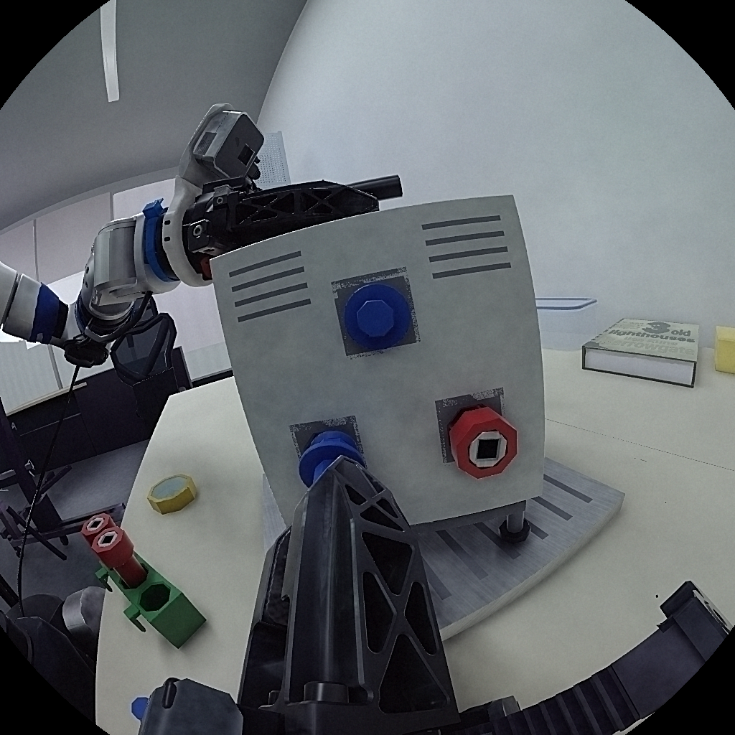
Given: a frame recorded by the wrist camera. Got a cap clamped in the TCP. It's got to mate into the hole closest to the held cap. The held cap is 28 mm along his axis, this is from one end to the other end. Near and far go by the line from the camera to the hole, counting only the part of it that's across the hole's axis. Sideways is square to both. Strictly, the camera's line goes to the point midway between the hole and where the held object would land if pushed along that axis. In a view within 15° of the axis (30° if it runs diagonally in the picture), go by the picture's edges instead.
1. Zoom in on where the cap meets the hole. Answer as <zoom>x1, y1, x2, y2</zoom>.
<zoom>280, 390, 390, 500</zoom>
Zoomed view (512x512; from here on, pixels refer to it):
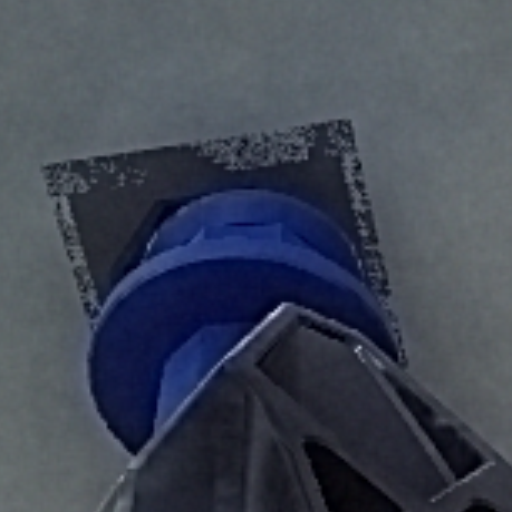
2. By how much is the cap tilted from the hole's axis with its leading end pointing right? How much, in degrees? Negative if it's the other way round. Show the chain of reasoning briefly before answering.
Leading end at (253, 271)
10 mm back along its center line: (247, 341)
If it were straight, that would be at (231, 329)
The difference has a component of 18.8 px right
At about 13.21 px/mm, that's 18.8 / 13.21 = 1.4 mm
Its back end leans asin(1.4 / 10) = 8° that way, so its leading end points left
=> -8
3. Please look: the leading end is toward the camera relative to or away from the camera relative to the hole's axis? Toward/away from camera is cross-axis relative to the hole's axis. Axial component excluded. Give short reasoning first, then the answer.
Leading end at (253, 271), hole at (235, 299)
Gap along the axis ≈ 3.6 mm
Pushed straight in, it lands at (260, 253)
Its miss has a component of 52.0 px toward the camera
Scale that way ≈ 10.17 px/mm
Offset = 52.0 / 10.17 = 5.1 mm
=> Toward
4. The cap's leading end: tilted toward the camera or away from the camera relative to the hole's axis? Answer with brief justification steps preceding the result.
Leading end at (253, 271)
10 mm back along its center line: (247, 341)
If it were straight, that would be at (231, 329)
The difference has a component of 7.1 px away from the camera
At about 11.08 px/mm, that's 7.1 / 11.08 = 0.6 mm
Its back end leans asin(0.6 / 10) = 3° that way, so its leading end points toward the camera
=> Toward
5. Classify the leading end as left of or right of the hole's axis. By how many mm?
Right, 0.6 mm
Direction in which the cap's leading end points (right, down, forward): [-0.05, -0.31, 0.95]
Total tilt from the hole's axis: 9°
